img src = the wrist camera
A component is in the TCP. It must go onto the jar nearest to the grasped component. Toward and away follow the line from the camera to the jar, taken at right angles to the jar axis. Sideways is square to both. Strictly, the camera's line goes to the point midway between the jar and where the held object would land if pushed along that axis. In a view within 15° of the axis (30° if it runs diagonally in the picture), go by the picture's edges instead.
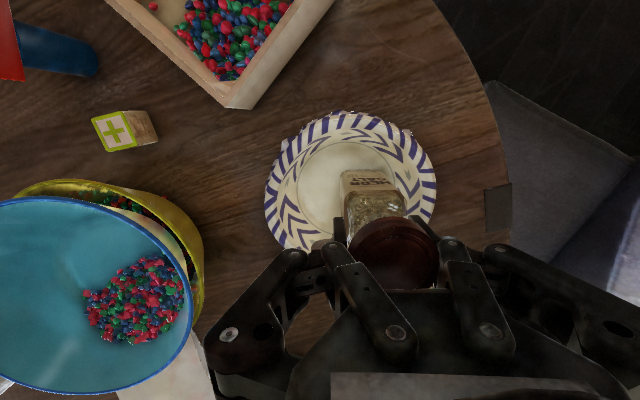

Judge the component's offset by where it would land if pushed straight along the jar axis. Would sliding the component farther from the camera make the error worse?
No
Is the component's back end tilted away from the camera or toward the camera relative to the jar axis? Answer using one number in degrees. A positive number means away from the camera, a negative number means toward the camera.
-0.7
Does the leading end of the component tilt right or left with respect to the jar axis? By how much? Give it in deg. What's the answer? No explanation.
0.2° right
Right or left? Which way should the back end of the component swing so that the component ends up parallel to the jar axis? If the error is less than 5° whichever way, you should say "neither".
neither
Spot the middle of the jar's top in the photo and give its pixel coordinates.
[382, 239]
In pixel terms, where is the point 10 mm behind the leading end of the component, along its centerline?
[393, 265]
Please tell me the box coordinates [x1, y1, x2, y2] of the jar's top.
[353, 212, 412, 265]
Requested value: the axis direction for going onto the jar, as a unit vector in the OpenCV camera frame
[0.02, -0.33, 0.95]
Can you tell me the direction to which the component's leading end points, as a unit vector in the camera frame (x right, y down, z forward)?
[0.03, -0.32, 0.95]
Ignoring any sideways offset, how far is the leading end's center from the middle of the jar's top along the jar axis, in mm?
25.4 mm
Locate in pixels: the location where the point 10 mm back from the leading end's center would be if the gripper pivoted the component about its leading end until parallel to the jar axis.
[393, 265]
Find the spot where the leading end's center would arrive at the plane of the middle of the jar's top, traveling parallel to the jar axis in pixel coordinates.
[378, 232]
